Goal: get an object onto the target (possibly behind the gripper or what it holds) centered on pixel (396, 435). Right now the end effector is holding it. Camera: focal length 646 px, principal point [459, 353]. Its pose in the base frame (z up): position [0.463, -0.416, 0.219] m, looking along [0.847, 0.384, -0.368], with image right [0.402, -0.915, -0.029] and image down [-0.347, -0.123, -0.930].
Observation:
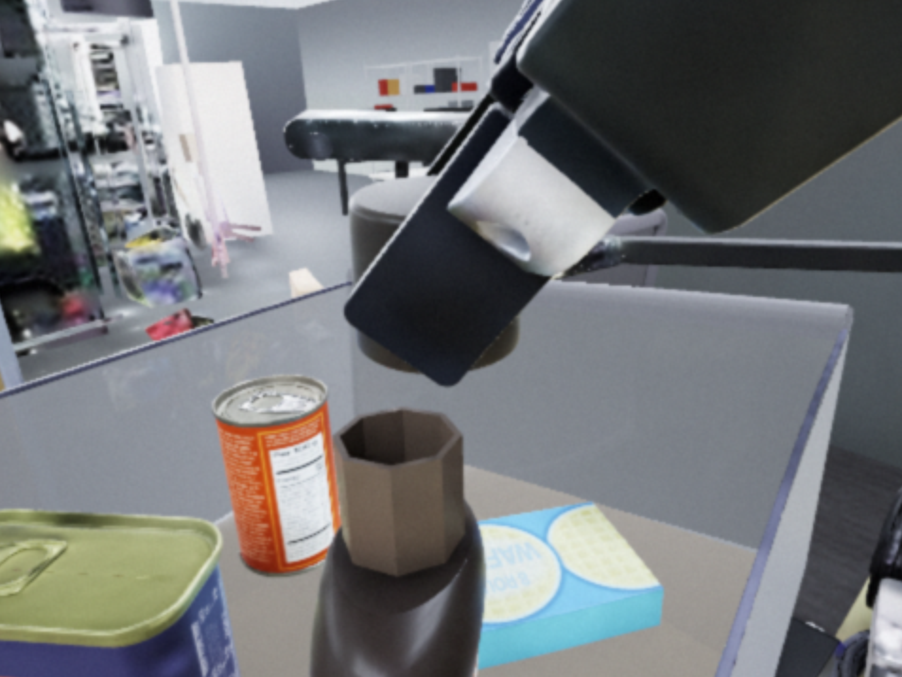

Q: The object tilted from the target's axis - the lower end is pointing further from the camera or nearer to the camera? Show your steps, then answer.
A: If it were straight, the object would be seen about 70° from end-on
It's seen about 64° from end-on
Its rear end leans 70 - 64 = 6° nearer to the camera, so its lower end points further from the camera
Answer: further

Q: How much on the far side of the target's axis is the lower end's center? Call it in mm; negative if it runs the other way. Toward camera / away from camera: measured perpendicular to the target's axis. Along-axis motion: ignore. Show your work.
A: Lower end at [438, 335], target at [396, 435]
Gap along the axis ≈ 19.3 mm
Pushed straight on, it lands at [442, 426]
Its miss has a component of 5.1 px further from the camera
Scale that way ≈ 2.43 px/mm
Offset = 5.1 / 2.43 = 2.1 mm
Answer: +2.1

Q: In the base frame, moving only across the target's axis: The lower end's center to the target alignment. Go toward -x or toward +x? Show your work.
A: Move to the right ≈ -9.0 mm, along [0.48, -0.88, 0.00]
Move further from the camera ≈ -2.1 mm, along [0.88, 0.48, 0.00]
x: -9.0 × 0.48 + -2.1 × 0.88 = -6.2 mm
Answer: -x

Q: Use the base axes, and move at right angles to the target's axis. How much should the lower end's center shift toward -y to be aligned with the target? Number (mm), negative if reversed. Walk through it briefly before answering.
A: Move to the right ≈ -9.0 mm, along [0.48, -0.88, 0.00]
Move further from the camera ≈ -2.1 mm, along [0.88, 0.48, 0.00]
y: -9.0 × -0.88 + -2.1 × 0.48 = 6.9 mm
Answer: -6.9

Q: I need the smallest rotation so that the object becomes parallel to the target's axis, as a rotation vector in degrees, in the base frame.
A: [-4, 6, 0]

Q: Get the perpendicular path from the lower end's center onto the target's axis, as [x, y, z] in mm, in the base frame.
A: [-6.1, 6.9, 0.0]

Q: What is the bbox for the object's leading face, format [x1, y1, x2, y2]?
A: [356, 303, 519, 375]

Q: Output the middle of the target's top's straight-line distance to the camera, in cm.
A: 12.7 cm

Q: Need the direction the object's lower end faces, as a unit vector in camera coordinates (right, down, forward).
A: [0.01, 0.88, 0.47]
